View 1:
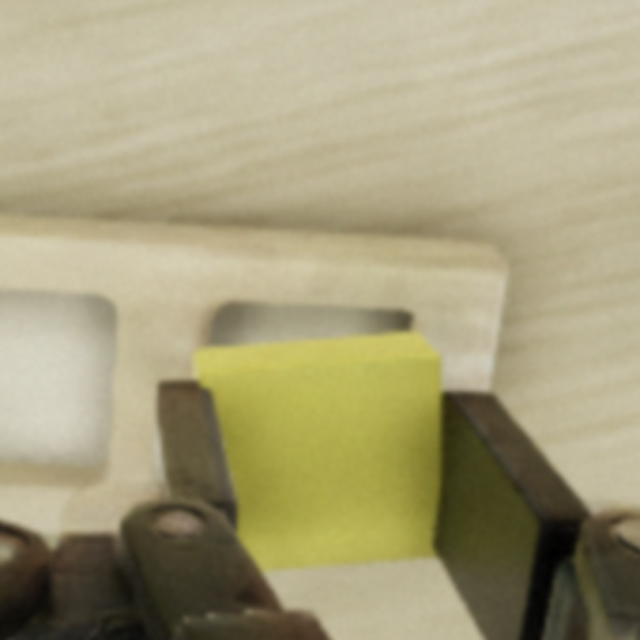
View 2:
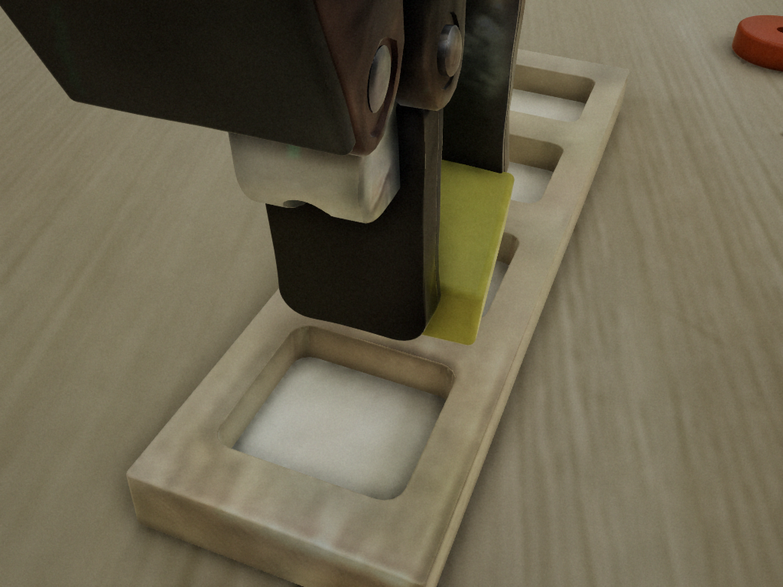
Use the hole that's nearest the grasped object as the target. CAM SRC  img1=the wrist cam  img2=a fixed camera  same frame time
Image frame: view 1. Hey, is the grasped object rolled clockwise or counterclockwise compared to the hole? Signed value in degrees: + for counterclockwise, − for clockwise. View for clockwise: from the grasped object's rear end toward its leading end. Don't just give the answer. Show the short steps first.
Across its leading end, its midline runs from (197, 446) to (420, 428)
Matched to the hole, that would run from (197, 433) to (420, 441)
So it's rolled about 7° counterclockwise
Answer: 7

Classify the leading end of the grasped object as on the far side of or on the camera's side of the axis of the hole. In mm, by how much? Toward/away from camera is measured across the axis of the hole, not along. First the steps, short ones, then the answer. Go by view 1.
View 1: leading end at (309, 437), hole at (308, 406)
View 2: leading end at (402, 262), hole at (342, 402)
Let g be the gap along the axis, d the offset away from view 1's camera, and s the offset to the right in view 1
s ≈ -1.3 mm
In view 1 it looks 4.2 mm out along the axis: 0.41 g + 0.91 d + 0.01 s = 4.2
In view 2 it looks 22.9 mm out along the axis: 0.69 g + 0.04 d - 0.73 s = 22.9
Solving: g = 32.4 mm, d = -10.0 mm
Answer: Camera's side, 10.0 mm

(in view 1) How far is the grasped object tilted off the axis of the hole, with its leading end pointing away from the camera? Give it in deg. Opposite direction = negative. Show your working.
If it were straight, the grasped object would be seen about 25° from end-on
It's seen about 24° from end-on
Its rear end leans 25 - 24 = 1° towards the camera, so its leading end points away from the camera
Answer: 1

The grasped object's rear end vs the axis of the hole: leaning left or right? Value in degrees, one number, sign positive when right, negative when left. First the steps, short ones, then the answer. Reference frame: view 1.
Leading end at (309, 437)
10 mm back along its center line: (323, 465)
If it were straight, that would be at (318, 468)
The difference has a component of 5.9 px right
At about 7.56 px/mm, that's 5.9 / 7.56 = 0.8 mm
Its rear end leans asin(0.8 / 10) = 5° that way, so its leading end points left
Answer: 5
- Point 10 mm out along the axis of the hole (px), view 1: (316, 431)
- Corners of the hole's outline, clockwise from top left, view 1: (211, 298), (428, 311), (401, 509), (195, 496)
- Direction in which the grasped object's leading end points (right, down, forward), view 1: [-0.03, -0.25, 0.97]
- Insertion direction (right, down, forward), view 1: [0.04, -0.30, 0.95]
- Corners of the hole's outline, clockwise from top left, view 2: (298, 320), (461, 369), (397, 506), (208, 439)
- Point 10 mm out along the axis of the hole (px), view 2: (342, 364)
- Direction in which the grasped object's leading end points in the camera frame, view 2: [-0.06, 0.73, 0.69]
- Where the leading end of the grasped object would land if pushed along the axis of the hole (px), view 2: (394, 399)
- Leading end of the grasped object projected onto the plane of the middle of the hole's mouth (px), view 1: (285, 356)
